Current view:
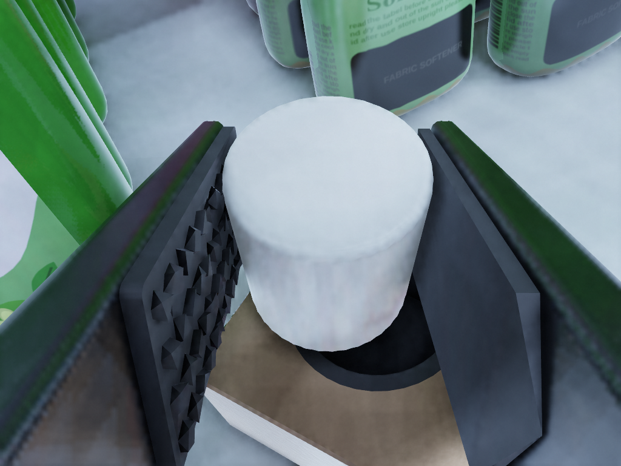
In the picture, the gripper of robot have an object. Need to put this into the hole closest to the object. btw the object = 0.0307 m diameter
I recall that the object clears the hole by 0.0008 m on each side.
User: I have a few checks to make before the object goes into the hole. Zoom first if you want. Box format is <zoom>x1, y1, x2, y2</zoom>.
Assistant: <zoom>120, 40, 500, 420</zoom>
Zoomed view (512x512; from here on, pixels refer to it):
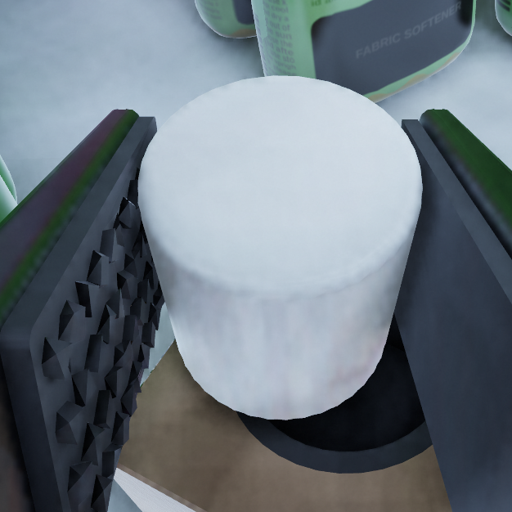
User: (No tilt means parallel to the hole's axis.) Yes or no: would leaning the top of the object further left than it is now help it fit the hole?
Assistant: yes
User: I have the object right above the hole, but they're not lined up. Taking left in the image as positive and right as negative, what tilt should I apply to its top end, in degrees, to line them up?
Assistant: 7°
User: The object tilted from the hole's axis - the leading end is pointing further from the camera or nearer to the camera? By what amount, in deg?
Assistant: further, 8°
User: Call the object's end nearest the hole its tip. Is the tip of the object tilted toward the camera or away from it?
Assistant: away
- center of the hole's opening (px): (345, 354)
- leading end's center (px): (280, 321)
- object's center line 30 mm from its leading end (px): (278, 192)
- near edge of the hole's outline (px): (366, 450)
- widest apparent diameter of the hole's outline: 206 px
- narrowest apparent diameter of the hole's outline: 176 px
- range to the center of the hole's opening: 10.6 cm
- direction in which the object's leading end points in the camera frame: [0.04, 0.55, 0.84]
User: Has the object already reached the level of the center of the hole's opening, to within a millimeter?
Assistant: no
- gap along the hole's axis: 11.1 mm
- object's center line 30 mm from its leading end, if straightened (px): (242, 170)
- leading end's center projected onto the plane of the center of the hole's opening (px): (290, 360)
